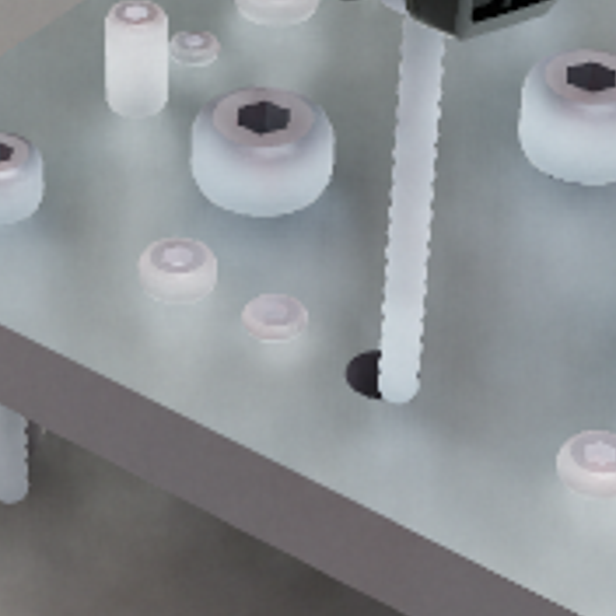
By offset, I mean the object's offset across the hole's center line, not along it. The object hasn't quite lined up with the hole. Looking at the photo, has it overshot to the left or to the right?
It has overshot to the right.
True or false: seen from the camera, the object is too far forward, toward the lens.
True
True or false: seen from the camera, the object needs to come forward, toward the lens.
False
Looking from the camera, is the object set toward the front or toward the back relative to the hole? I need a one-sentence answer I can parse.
It is set toward the front.
